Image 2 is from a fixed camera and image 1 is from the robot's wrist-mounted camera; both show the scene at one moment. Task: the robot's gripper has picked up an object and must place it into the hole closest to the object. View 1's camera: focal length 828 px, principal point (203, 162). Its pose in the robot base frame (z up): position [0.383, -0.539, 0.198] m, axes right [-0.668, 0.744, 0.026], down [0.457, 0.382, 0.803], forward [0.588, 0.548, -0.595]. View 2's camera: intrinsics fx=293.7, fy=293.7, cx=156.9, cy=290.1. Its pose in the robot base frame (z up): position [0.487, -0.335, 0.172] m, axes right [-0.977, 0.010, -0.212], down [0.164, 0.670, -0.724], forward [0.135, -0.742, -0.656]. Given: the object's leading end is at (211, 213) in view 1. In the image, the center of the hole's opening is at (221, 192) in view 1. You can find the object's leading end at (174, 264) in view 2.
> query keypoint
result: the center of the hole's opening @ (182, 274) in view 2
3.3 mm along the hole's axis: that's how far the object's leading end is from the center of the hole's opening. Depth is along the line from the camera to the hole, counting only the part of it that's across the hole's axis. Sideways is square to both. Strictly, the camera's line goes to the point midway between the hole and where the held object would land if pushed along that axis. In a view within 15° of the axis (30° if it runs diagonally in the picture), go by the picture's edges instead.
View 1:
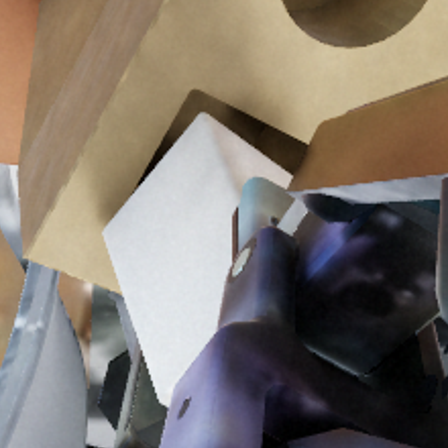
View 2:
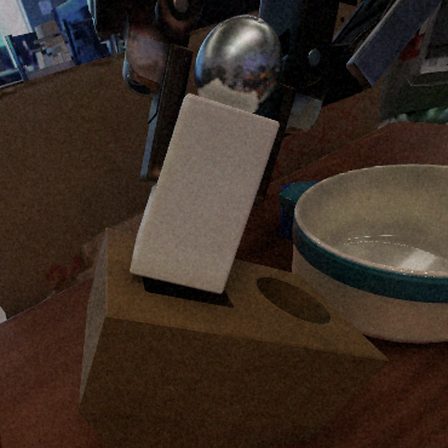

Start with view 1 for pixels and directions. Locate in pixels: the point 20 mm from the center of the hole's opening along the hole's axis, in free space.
(246, 233)
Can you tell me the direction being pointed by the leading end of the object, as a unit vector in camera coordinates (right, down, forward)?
[-0.18, -0.42, 0.89]
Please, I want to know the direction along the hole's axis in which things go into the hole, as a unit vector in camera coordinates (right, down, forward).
[-0.23, -0.39, 0.89]
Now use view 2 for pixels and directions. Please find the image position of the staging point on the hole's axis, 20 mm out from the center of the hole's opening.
(199, 231)
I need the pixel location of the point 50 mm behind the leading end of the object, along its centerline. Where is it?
(216, 133)
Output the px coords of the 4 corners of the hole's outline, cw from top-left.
(136, 246), (208, 262), (235, 308), (145, 291)
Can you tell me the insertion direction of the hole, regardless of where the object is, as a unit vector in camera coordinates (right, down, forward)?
[-0.31, 0.81, 0.50]
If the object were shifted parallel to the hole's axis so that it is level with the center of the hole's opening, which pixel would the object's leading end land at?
(171, 271)
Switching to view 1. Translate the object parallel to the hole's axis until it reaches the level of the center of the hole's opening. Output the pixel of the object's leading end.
(208, 206)
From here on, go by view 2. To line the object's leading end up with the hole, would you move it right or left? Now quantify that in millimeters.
Right, 4.5 mm
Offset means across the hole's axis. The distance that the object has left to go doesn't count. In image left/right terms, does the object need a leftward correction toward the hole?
No
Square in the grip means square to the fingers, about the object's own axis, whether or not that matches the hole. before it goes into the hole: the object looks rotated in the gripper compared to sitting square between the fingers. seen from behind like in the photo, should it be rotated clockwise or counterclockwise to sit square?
counterclockwise
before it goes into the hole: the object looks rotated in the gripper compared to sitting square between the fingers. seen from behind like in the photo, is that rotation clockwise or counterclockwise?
clockwise
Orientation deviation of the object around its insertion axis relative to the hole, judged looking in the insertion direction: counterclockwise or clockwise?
clockwise
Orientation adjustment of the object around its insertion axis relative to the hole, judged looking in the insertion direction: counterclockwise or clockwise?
counterclockwise
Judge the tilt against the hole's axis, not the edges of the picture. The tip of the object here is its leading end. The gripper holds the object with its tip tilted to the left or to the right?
The tip is tilted to the right.
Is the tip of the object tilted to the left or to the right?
The tip is tilted to the right.
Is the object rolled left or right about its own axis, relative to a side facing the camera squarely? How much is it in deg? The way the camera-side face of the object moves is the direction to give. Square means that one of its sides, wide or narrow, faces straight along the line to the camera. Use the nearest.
Right, 10 degrees
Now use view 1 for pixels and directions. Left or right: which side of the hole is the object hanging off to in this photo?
left
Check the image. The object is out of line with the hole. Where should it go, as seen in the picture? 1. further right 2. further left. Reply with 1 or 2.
1
